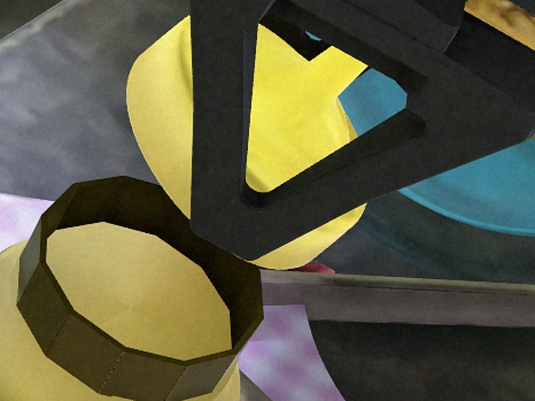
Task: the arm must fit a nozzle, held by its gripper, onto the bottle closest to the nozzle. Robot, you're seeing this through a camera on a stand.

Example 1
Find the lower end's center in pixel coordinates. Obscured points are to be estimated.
x=226, y=157

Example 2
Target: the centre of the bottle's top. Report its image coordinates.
x=153, y=267

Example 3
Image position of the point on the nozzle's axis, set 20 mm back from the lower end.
x=289, y=105

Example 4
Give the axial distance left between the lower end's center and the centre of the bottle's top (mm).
13

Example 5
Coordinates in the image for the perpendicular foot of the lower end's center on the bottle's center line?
x=177, y=226

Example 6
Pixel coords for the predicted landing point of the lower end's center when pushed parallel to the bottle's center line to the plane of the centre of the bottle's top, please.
x=202, y=197

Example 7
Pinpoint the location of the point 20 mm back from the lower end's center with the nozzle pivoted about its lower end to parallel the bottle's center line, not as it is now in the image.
x=264, y=92

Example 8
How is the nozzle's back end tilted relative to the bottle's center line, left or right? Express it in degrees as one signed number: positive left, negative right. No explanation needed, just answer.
-17

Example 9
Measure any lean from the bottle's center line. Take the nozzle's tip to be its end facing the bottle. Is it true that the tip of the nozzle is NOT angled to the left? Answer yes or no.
no

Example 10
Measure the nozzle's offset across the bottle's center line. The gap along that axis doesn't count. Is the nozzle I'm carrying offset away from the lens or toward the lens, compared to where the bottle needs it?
It's offset away from the lens.

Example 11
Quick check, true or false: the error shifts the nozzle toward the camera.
False
